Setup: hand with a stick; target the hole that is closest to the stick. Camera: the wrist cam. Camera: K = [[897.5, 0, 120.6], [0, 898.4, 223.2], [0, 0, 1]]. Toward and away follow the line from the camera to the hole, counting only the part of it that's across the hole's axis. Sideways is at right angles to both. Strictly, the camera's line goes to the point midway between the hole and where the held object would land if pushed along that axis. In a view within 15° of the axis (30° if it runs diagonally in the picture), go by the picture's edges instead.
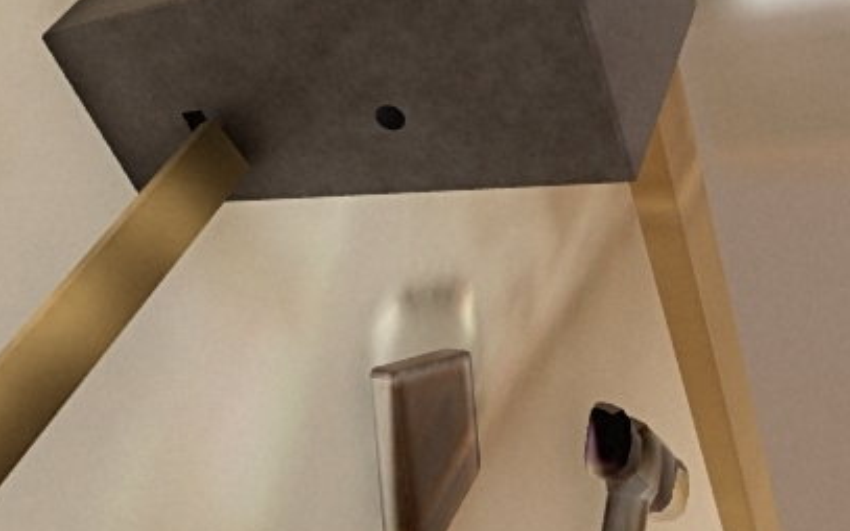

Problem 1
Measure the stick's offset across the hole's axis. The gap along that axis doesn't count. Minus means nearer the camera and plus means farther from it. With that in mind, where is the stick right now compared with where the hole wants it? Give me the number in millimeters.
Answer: -2 mm
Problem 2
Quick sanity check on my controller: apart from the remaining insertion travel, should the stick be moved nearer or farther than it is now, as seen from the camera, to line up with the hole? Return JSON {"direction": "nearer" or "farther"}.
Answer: {"direction": "farther"}
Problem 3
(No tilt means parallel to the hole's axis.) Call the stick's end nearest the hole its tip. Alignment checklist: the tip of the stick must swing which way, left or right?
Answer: left
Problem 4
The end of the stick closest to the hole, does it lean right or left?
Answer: It leans right.
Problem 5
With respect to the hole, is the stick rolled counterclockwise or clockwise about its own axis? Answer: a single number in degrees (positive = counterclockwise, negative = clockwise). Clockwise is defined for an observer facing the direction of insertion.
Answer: 13
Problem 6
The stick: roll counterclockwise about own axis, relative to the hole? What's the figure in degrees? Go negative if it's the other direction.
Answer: 13
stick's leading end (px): (225, 146)
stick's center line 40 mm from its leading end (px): (55, 350)
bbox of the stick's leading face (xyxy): [199, 118, 251, 172]
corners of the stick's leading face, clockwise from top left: (199, 124), (213, 118), (251, 168), (237, 172)
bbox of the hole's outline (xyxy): [181, 109, 231, 166]
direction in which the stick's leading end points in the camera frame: [0.56, -0.64, 0.53]
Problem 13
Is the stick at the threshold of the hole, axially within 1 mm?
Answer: yes
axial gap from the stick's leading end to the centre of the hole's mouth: 0 mm
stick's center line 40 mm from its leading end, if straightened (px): (66, 357)
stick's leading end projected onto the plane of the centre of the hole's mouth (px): (226, 144)
